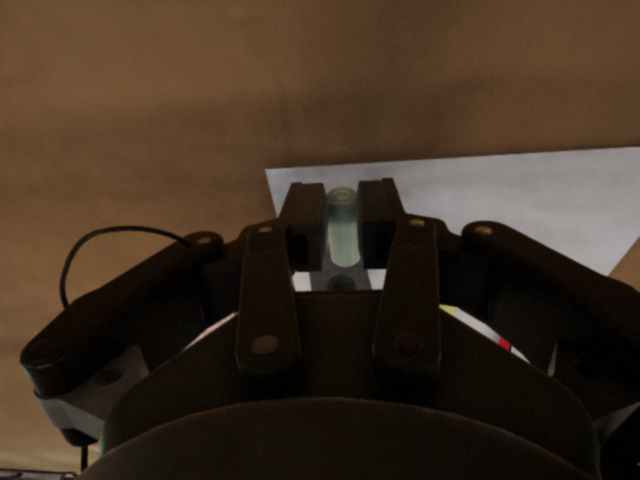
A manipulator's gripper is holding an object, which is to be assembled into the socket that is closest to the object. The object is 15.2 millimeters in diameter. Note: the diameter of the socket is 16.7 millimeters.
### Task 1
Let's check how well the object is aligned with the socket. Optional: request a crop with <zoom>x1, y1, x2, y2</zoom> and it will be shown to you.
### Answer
<zoom>280, 150, 460, 330</zoom>
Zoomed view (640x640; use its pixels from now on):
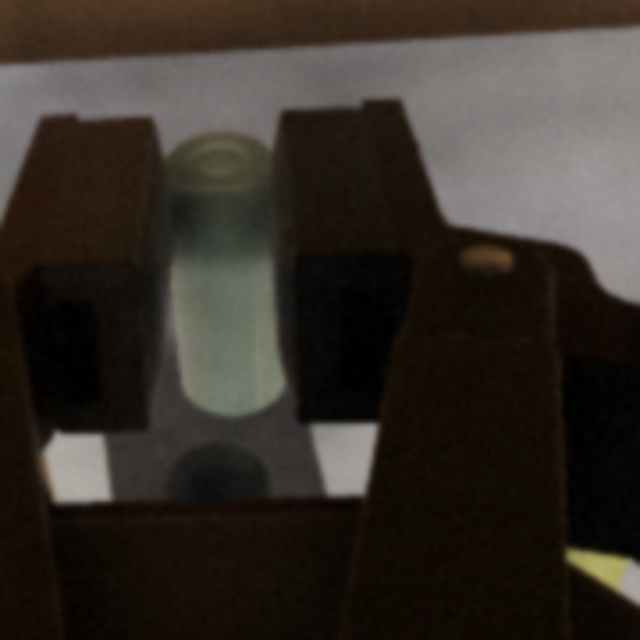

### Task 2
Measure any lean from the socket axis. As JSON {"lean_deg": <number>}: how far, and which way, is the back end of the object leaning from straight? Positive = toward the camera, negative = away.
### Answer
{"lean_deg": -7}

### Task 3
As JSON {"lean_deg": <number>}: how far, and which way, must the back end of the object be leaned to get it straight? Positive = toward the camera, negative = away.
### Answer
{"lean_deg": 7}

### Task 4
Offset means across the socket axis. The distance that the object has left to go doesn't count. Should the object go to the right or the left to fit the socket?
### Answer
It should go to the left.

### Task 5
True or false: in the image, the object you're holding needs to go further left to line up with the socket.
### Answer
True
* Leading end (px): (233, 379)
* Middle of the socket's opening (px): (217, 485)
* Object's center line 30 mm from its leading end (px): (222, 216)
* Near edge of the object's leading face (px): (237, 417)
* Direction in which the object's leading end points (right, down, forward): [0.09, 0.74, 0.66]
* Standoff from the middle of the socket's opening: 26.3 mm
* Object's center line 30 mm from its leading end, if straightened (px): (224, 233)
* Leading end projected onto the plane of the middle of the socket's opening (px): (240, 482)
